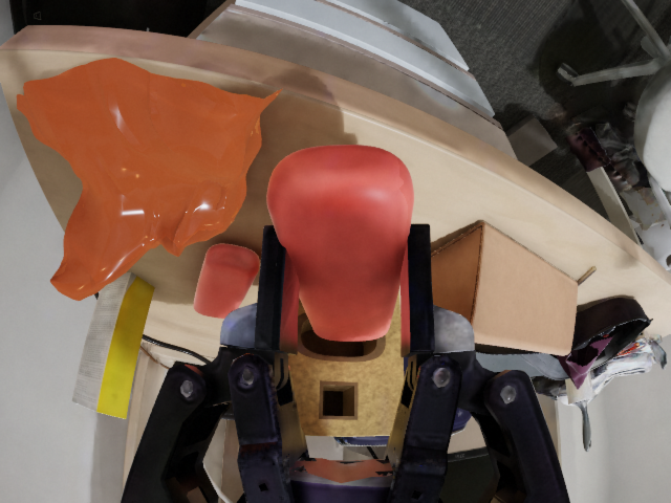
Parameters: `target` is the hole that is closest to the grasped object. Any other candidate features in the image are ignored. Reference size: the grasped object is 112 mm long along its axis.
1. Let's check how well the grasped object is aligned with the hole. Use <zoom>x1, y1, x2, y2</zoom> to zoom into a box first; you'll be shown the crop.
<zoom>200, 20, 610, 430</zoom>
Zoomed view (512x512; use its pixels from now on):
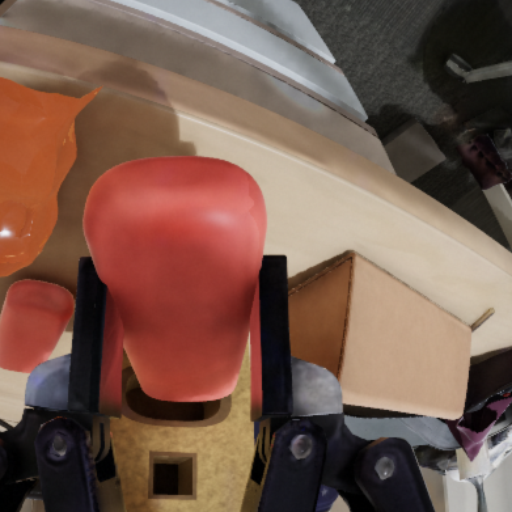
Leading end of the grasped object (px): x=188, y=376
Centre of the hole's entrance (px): x=174, y=395
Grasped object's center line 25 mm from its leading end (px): x=186, y=354
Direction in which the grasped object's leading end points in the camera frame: [0.07, 0.52, 0.85]
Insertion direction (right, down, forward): [-0.19, 0.50, 0.84]
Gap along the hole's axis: 7 mm
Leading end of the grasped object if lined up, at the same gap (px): x=177, y=390
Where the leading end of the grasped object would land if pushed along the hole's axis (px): x=184, y=381

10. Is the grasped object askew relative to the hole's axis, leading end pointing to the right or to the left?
Right

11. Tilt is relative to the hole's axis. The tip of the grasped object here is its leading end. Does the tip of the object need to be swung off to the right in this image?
No.

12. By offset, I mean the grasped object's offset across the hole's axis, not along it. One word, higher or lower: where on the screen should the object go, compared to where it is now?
lower

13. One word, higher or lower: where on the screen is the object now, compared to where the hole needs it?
higher

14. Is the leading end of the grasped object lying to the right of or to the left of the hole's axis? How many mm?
5 mm right

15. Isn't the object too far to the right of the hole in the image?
Yes

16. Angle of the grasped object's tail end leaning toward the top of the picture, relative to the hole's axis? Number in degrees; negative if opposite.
1

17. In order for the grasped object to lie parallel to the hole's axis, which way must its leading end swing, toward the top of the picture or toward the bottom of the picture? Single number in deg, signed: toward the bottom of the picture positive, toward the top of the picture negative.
-1
